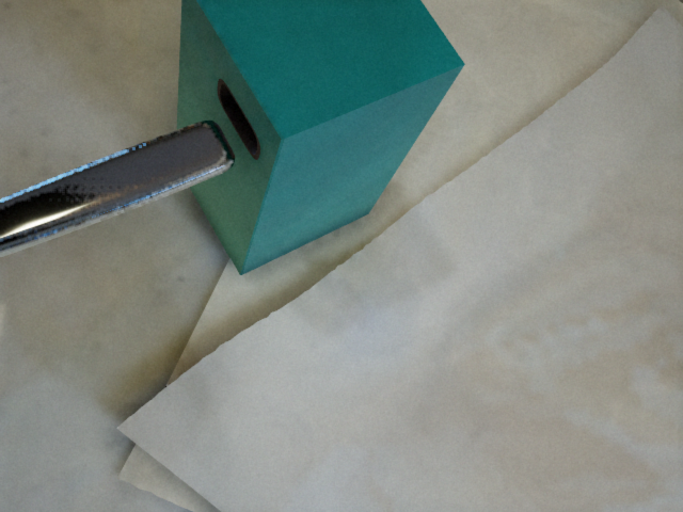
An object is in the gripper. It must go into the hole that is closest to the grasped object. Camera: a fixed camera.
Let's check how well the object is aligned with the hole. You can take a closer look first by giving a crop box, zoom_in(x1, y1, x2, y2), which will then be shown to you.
zoom_in(0, 40, 340, 380)
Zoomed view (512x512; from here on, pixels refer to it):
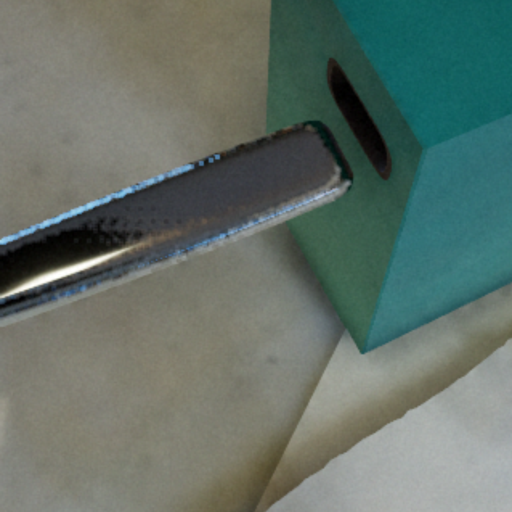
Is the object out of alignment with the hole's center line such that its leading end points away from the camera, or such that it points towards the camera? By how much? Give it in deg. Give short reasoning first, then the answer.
If it were straight, the object would be seen about 73° from end-on
It's seen about 78° from end-on
Its rear end leans 78 - 73 = 5° away from the camera, so its leading end points towards the camera
So: 5° towards
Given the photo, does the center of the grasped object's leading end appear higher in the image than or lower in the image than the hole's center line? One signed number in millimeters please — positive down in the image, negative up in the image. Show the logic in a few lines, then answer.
Leading end at (341,152), hole at (358,119)
Gap along the axis ≈ 4.9 mm
Pushed straight in, it lands at (367,141)
Its miss has a component of 24.2 px down in the image
Scale that way ≈ 6.04 px/mm
Offset = 24.2 / 6.04 = 4.0 mm
So: 4.0
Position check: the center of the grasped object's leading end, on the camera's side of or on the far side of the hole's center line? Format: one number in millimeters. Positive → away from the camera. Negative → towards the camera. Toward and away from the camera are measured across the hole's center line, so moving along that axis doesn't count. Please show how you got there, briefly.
Leading end at (341,152), hole at (358,119)
Gap along the axis ≈ 4.9 mm
Pushed straight in, it lands at (367,141)
Its miss has a component of 0.2 px away from the camera
Scale that way ≈ 1.9 px/mm
Offset = 0.2 / 1.9 = 0.1 mm
So: 0.1
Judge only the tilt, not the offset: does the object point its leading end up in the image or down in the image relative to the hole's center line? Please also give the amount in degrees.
1° down
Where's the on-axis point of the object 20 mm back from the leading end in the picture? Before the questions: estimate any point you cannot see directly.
(229,195)
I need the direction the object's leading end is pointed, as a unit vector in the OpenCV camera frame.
[0.87, -0.40, 0.29]
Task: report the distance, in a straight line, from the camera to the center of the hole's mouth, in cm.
18.9 cm
